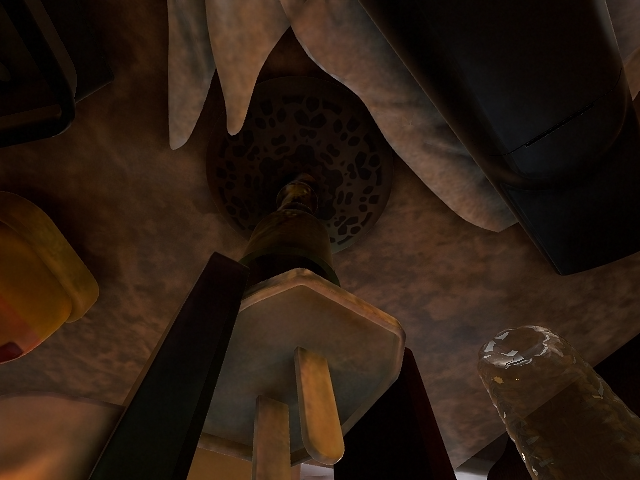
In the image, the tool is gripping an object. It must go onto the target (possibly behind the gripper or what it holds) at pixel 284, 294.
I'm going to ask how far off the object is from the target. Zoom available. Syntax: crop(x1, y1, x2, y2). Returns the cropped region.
crop(100, 130, 450, 480)
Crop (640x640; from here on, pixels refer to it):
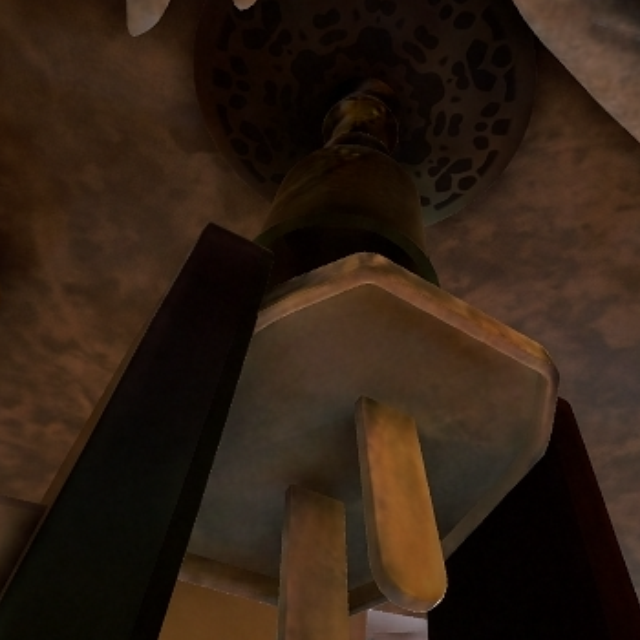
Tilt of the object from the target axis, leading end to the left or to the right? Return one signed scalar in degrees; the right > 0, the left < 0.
-6.3
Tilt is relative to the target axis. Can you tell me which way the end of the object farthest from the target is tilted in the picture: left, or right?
Right
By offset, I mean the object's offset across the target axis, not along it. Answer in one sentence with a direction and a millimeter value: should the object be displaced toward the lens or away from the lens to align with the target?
It should be displaced 2.1 mm away from the lens.
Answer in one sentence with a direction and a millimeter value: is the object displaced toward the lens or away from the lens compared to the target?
It is displaced 2.1 mm toward the lens.
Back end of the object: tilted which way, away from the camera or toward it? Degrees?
Toward the camera, 9.7°
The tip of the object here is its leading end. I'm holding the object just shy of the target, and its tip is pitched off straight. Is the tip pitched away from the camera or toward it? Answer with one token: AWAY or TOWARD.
AWAY
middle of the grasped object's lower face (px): (348, 444)
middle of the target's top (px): (336, 300)
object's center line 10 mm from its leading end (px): (353, 537)
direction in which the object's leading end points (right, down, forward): [-0.14, -0.37, 0.92]
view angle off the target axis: 41.8 deg
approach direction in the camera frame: [-0.01, -0.51, 0.86]
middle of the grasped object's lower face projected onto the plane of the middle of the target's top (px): (361, 291)
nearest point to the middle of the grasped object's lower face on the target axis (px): (314, 454)
